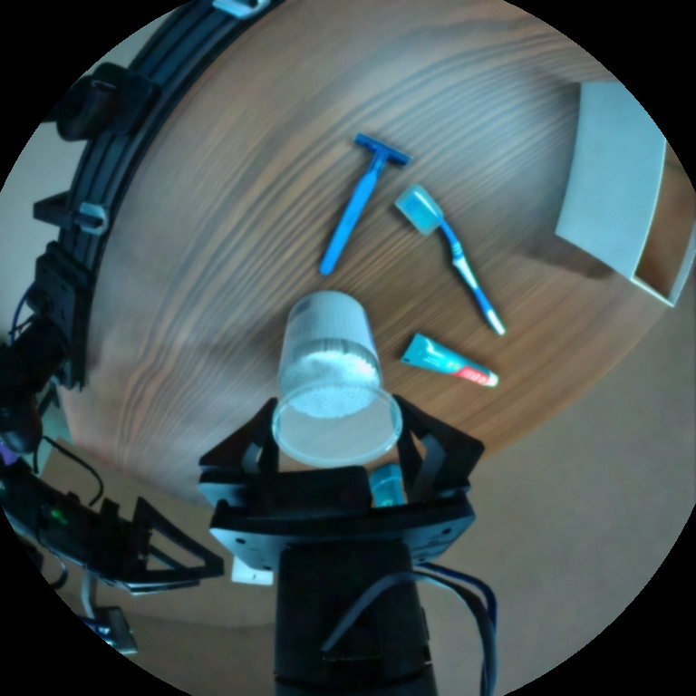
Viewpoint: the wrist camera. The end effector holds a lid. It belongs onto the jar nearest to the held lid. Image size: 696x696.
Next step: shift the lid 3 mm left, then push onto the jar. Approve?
No. Swing the lid's rear end 6° farther from the camera, pivoting on its leading end. Then make that move, and guide it straight on.
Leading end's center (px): (337, 427)
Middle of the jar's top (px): (330, 389)
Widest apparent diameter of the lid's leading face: 129 px
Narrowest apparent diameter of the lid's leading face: 83 px
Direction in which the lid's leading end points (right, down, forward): [-0.07, -0.54, 0.84]
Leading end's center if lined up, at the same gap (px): (332, 427)
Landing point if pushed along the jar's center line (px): (334, 389)
